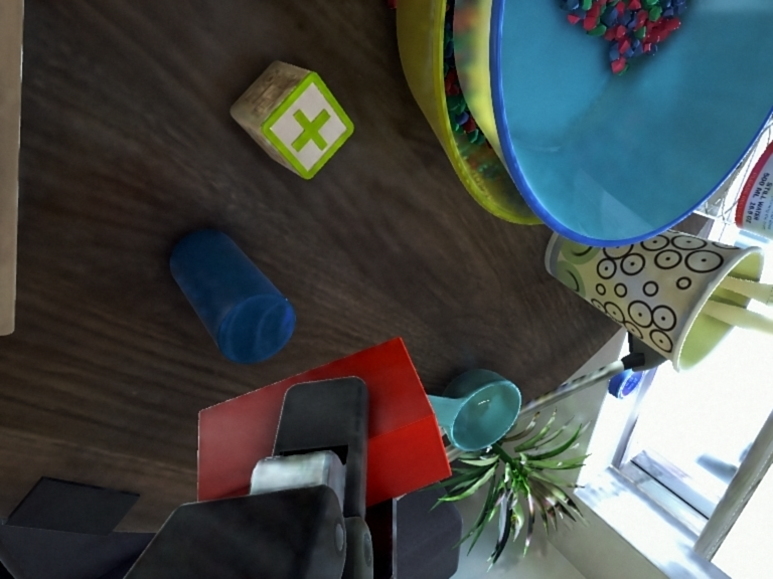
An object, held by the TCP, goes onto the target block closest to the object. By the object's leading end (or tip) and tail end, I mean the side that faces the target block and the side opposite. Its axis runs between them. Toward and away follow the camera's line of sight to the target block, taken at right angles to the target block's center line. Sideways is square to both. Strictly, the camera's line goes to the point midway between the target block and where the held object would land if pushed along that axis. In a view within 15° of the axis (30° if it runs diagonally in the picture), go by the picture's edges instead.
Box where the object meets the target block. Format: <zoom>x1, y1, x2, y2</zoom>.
<zoom>150, 210, 500, 560</zoom>
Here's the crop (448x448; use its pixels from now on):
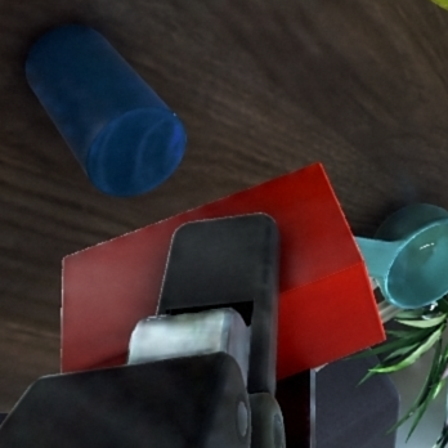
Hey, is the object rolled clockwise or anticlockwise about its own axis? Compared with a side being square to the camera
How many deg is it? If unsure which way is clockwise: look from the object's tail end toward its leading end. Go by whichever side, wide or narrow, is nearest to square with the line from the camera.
Anticlockwise, 10°
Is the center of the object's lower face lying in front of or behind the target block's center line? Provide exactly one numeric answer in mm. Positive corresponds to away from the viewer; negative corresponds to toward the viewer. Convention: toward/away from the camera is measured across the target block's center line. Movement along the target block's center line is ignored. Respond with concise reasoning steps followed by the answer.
Leading end at (213, 247), target block at (138, 153)
Gap along the axis ≈ 43.7 mm
Pushed straight on, it lands at (138, 153)
Its miss has a component of 0.5 px toward the viewer
Scale that way ≈ 2.74 px/mm
Offset = 0.5 / 2.74 = 0.2 mm
Answer: -0.2
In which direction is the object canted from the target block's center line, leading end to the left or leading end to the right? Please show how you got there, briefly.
Leading end at (213, 247)
10 mm back along its center line: (220, 280)
If it were straight, that would be at (234, 274)
The difference has a component of 14.9 px to the left
At about 4.62 px/mm, that's 14.9 / 4.62 = 3.2 mm
Its tail end leans asin(3.2 / 10) = 19° that way, so its leading end points to the right
Answer: Right
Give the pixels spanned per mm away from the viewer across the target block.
2.7
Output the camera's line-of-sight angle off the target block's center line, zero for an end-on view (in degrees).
40°
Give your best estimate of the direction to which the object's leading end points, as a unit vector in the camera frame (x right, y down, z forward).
[-0.27, -0.57, 0.78]
